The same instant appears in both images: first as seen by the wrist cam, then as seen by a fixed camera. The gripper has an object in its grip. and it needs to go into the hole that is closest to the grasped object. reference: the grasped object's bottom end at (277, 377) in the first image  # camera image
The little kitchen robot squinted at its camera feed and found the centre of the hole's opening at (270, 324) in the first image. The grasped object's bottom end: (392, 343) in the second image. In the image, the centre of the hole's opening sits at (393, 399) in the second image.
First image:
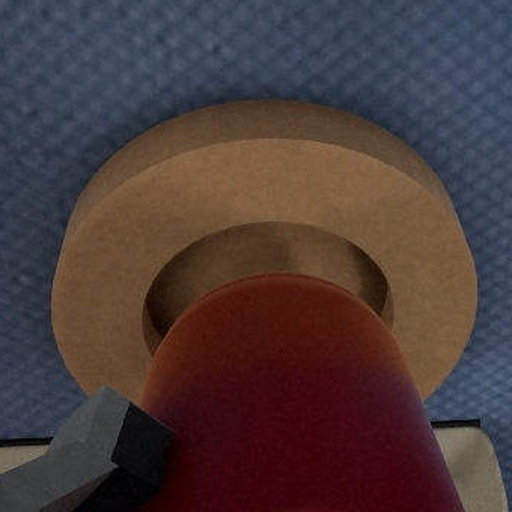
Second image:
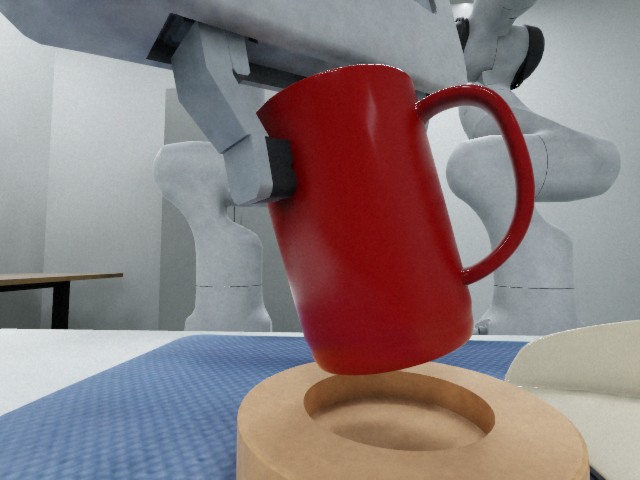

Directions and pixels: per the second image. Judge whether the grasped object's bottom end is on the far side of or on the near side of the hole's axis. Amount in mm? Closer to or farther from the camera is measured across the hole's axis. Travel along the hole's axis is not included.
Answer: Far side, 1.1 mm

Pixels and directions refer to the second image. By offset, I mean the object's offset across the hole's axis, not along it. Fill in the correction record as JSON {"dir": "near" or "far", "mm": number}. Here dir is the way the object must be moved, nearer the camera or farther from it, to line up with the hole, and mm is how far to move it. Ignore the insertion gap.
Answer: {"dir": "near", "mm": 1.1}

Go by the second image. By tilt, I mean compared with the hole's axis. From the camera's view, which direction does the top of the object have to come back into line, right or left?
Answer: Right

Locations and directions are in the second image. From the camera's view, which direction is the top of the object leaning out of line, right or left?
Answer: Left

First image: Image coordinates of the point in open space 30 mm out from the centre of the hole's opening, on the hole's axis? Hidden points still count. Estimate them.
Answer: (275, 404)

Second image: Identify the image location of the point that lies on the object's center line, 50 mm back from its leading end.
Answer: (358, 221)

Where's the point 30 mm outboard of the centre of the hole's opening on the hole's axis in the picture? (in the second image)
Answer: (392, 320)

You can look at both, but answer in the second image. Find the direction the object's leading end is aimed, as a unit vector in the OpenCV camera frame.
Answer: [0.26, 0.96, -0.08]

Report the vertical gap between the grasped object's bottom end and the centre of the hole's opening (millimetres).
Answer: 20.8 mm

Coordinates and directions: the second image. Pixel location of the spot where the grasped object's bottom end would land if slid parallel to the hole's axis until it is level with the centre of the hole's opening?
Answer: (392, 398)

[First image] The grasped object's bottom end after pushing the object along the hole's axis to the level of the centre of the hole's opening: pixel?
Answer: (274, 323)
